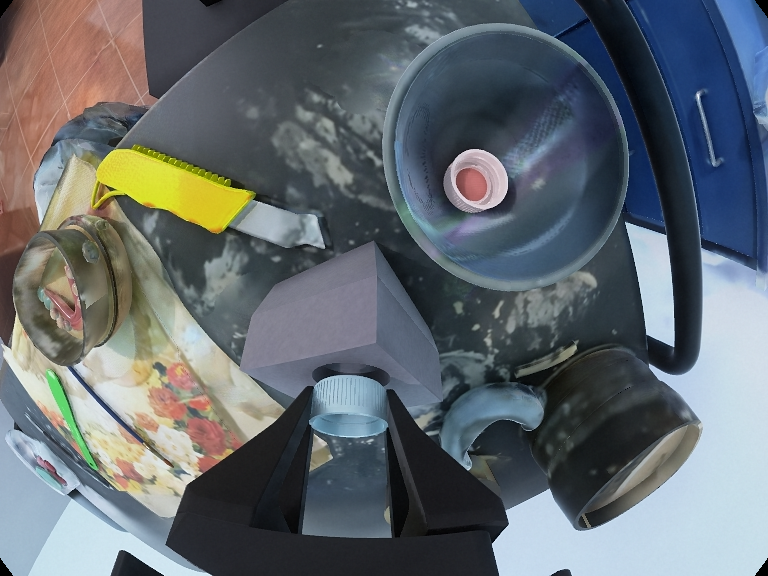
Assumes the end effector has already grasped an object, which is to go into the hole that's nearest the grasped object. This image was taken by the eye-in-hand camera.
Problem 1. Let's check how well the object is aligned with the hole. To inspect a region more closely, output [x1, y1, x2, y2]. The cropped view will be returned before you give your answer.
[240, 310, 410, 480]
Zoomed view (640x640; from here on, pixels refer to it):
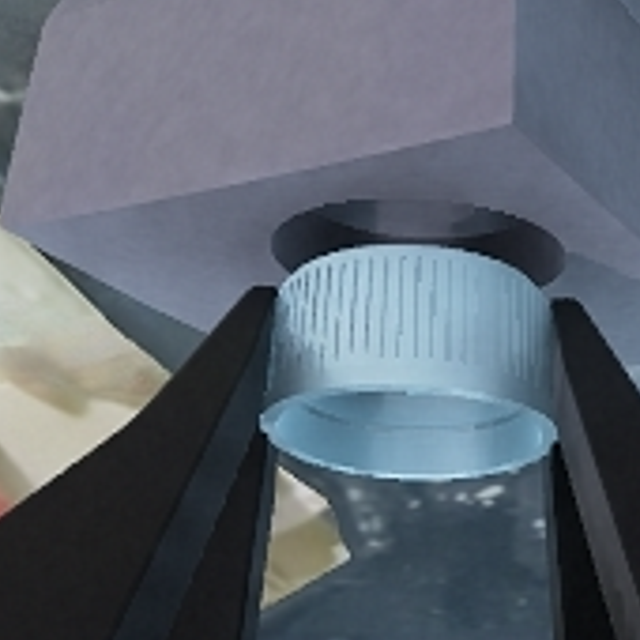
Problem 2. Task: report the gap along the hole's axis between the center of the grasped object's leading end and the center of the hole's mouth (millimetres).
5.4 mm
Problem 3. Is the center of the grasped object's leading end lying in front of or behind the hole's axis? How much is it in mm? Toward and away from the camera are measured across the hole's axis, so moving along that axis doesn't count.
in front, 0.2 mm
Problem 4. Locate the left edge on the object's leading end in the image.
(279, 295)
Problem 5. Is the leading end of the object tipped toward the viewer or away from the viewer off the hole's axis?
away
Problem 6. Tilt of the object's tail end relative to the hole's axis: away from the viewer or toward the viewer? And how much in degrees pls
toward, 6 degrees
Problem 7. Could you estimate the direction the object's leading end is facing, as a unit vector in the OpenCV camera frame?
[-0.02, -0.73, 0.69]
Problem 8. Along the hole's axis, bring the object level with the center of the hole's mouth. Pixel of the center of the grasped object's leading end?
(415, 258)
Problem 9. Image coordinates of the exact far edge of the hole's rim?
(415, 307)
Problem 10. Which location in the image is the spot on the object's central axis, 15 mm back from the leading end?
(409, 428)
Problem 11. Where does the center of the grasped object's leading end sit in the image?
(413, 303)
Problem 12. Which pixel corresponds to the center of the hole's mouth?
(417, 258)
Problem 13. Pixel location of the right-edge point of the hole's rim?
(565, 265)
